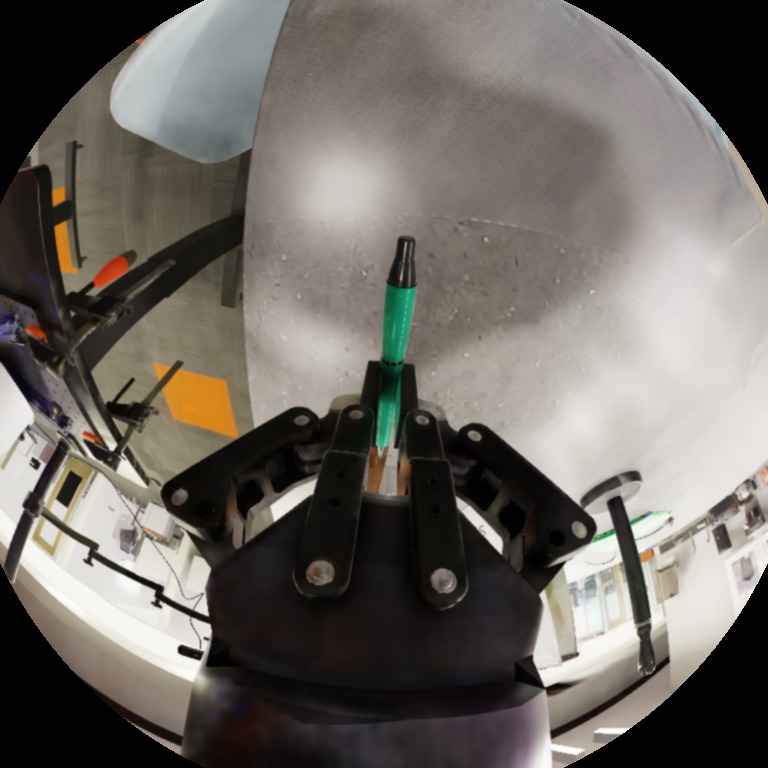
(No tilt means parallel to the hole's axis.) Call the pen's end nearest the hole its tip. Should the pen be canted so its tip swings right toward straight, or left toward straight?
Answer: Left

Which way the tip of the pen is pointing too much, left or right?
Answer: It points too much to the right.

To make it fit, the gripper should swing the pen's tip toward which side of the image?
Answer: Left

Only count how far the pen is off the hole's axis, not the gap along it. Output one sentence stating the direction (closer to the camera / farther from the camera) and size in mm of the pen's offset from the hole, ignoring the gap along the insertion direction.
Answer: The pen is 3.0 mm farther from the camera.

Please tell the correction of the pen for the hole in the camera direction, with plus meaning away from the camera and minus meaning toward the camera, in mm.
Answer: -3.0 mm

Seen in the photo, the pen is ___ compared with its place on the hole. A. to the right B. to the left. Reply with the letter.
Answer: A

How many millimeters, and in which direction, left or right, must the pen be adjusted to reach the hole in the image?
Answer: 6.5 mm, left

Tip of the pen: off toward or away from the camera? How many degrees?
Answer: Away, 2°

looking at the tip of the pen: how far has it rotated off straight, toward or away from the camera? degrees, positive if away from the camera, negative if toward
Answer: +2°
